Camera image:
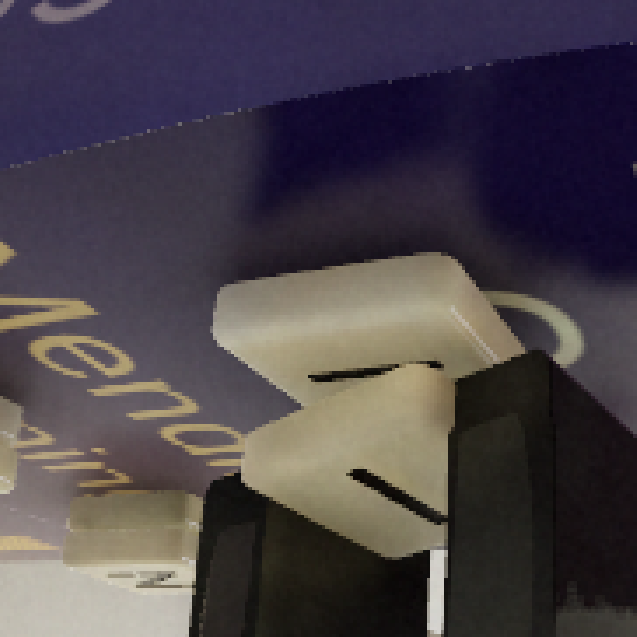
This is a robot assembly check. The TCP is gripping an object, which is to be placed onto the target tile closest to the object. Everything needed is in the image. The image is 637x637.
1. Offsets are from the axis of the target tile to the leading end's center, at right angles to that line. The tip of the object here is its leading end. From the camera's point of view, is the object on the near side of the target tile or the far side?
The far side.
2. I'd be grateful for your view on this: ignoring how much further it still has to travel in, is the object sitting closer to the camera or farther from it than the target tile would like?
farther
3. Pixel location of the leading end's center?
(404, 449)
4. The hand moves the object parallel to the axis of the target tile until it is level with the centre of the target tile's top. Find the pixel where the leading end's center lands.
(407, 402)
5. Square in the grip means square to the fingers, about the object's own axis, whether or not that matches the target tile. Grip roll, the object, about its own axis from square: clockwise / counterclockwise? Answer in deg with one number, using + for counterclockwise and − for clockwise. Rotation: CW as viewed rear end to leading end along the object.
1
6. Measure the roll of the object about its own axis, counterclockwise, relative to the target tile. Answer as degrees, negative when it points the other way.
18
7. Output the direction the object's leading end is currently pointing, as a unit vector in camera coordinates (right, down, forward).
[0.02, -0.89, 0.45]
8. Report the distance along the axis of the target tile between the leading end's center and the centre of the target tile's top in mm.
4 mm
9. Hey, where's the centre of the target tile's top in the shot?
(374, 372)
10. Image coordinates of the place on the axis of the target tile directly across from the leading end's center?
(370, 421)
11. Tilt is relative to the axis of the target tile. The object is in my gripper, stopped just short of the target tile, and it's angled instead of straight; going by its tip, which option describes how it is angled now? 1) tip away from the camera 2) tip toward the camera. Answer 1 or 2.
1
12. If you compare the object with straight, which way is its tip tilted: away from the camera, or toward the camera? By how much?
Away from the camera, 11 degrees
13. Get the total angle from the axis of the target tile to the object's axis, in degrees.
11°
